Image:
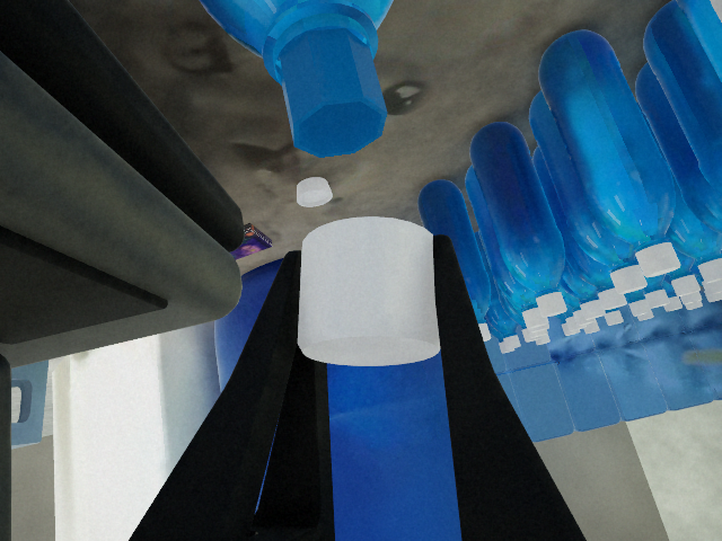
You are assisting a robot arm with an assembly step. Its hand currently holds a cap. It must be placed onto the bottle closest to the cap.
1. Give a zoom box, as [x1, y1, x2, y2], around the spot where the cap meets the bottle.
[120, 0, 530, 410]
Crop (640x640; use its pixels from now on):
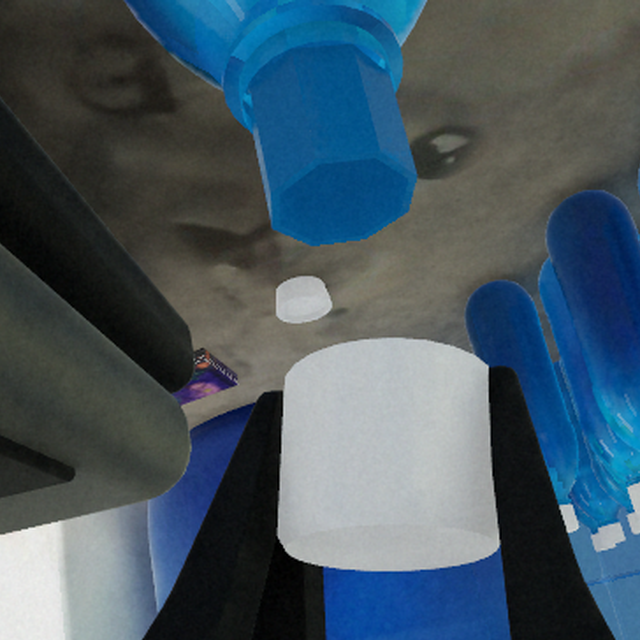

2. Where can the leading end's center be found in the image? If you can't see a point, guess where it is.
(389, 389)

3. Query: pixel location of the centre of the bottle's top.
(343, 203)

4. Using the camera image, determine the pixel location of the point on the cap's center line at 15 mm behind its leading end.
(390, 486)

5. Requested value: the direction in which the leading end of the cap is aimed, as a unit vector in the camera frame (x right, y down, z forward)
[-0.01, -0.92, 0.38]

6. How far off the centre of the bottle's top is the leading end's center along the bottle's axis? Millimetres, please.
34 mm

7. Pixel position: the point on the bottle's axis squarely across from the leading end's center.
(388, 394)

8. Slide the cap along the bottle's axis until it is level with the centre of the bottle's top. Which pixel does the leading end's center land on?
(342, 194)

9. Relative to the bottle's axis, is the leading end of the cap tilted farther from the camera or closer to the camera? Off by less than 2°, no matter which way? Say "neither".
Farther

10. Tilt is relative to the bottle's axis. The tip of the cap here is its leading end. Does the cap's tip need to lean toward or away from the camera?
It needs to lean toward the camera.

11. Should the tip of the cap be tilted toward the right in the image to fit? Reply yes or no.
no

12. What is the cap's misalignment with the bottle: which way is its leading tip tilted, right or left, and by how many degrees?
Right, 11.4 degrees

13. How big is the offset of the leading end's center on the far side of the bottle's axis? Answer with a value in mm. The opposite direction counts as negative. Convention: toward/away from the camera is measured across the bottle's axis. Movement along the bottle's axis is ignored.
-2

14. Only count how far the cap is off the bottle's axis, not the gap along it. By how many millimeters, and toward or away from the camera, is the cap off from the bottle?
2 mm toward the camera.

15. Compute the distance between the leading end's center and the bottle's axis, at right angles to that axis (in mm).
2
